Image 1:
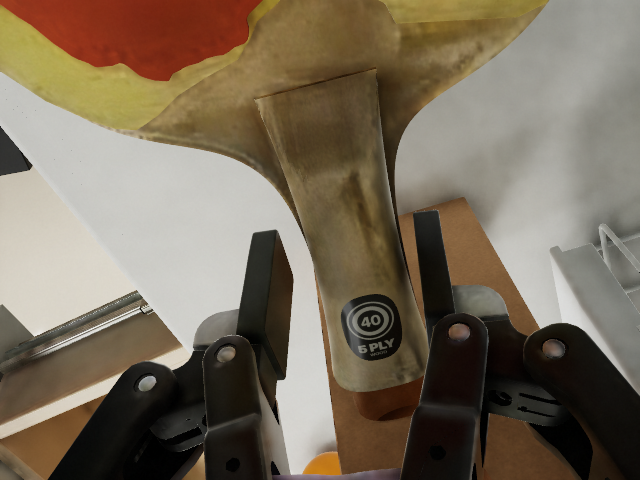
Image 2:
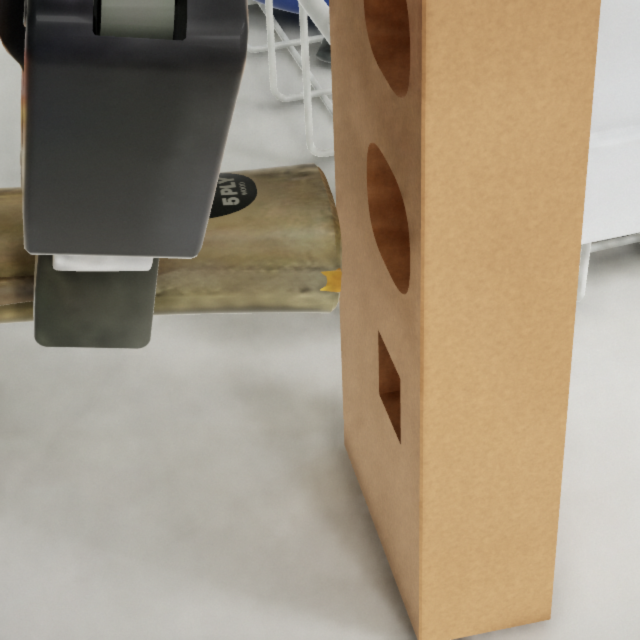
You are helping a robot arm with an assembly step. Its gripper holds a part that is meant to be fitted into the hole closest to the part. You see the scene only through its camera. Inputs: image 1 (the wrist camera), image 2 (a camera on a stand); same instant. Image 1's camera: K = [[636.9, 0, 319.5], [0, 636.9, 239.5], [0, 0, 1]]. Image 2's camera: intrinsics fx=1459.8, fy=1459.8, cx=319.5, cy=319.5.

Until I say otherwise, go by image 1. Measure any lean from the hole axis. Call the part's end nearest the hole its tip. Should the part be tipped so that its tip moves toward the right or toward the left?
Its tip should move toward the right.
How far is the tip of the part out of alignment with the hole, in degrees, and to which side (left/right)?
4.5 degrees, left
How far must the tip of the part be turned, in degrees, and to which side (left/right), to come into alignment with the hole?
4.5 degrees, right
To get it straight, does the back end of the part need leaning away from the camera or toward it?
Away from the camera
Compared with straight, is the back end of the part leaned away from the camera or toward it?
Toward the camera
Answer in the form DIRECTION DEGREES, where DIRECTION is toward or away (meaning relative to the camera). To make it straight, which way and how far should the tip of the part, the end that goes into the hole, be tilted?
toward 4.9
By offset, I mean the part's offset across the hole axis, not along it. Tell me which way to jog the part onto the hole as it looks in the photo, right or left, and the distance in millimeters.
Right, 3.9 millimeters
